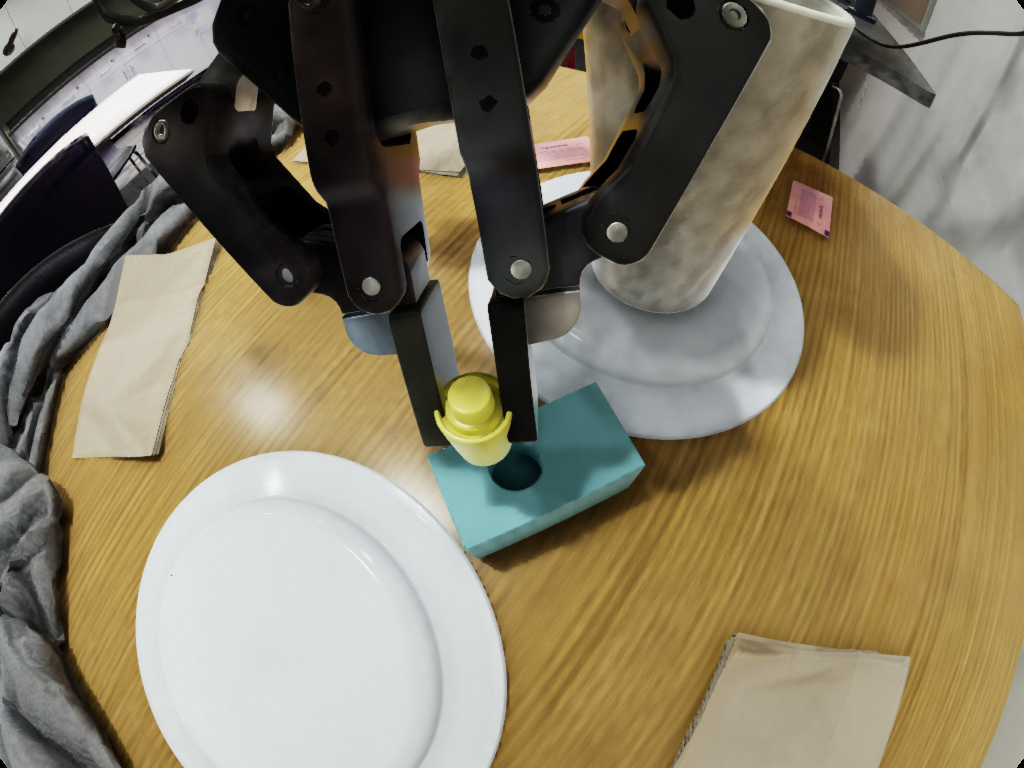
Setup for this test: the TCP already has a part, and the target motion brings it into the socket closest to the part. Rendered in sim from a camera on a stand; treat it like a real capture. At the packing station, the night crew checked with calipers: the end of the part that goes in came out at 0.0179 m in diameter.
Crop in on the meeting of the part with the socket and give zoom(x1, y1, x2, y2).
zoom(390, 330, 590, 530)
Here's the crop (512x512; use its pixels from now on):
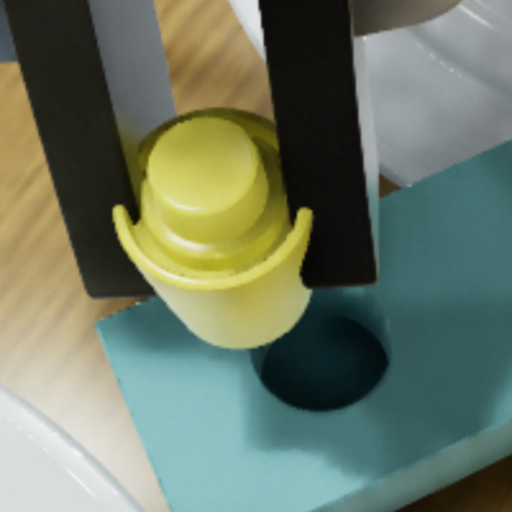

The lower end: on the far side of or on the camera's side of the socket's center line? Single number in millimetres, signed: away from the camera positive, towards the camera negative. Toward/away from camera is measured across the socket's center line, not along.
-0.4

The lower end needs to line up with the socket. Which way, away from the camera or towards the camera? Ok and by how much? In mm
Away, 0.4 mm
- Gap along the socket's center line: 28.4 mm
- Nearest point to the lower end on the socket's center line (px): (308, 263)
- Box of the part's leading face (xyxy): [170, 216, 313, 349]
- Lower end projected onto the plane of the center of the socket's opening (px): (265, 357)
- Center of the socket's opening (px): (320, 342)

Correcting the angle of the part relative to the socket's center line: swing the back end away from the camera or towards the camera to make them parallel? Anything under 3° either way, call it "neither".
neither
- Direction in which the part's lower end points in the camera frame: [0.07, 0.48, 0.87]
